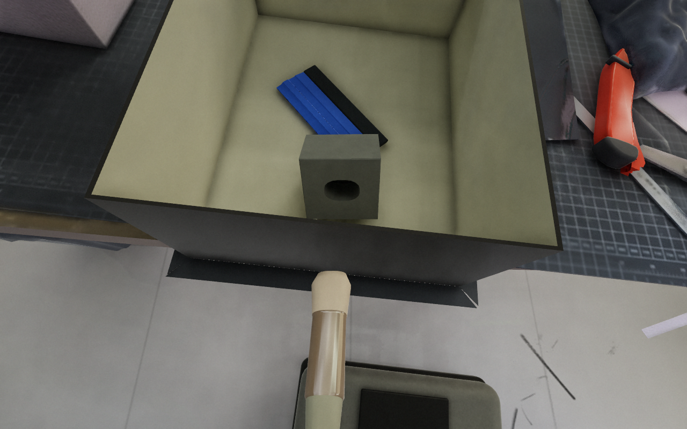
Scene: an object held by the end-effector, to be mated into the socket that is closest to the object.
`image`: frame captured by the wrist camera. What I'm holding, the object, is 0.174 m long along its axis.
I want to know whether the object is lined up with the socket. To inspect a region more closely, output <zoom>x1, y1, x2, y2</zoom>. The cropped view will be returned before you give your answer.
<zoom>190, 60, 540, 410</zoom>
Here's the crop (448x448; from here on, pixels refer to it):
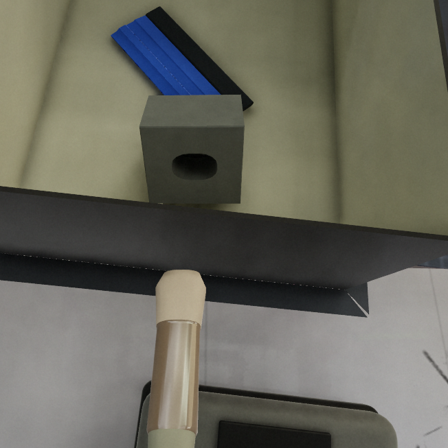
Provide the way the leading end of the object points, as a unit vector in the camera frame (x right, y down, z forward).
[0.02, -0.62, 0.79]
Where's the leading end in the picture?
(181, 275)
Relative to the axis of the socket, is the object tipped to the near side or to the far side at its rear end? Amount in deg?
near side, 1 degree
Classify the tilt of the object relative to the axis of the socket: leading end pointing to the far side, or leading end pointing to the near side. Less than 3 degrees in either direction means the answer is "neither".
neither
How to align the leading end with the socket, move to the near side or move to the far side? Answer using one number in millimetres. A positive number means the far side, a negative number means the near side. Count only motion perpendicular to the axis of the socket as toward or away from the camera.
6.4
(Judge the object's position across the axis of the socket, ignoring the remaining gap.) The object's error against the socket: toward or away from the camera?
Toward
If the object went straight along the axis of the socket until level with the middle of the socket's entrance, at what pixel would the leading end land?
(191, 155)
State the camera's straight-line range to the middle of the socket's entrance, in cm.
19.4 cm
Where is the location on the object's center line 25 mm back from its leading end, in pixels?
(177, 343)
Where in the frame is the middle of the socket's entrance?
(194, 167)
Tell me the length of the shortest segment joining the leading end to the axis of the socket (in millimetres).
6.6 mm
